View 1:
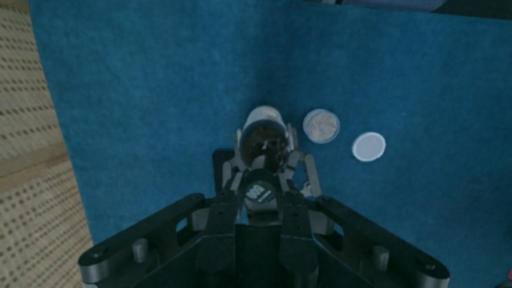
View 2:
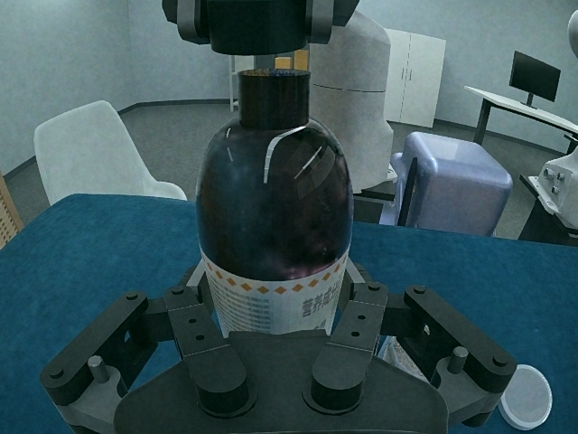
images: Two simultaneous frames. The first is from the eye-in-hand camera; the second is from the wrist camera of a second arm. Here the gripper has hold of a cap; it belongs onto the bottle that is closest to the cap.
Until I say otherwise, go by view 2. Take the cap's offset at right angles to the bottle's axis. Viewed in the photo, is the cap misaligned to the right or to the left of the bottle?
Left
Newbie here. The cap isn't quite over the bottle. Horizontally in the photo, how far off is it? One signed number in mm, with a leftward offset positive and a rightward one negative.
+4.6 mm
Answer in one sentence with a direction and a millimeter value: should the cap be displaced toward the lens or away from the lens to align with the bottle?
It should be displaced 7.5 mm away from the lens.
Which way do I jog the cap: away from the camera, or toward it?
away
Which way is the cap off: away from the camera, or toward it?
toward
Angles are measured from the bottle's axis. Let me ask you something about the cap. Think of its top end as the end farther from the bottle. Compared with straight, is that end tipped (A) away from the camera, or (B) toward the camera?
B
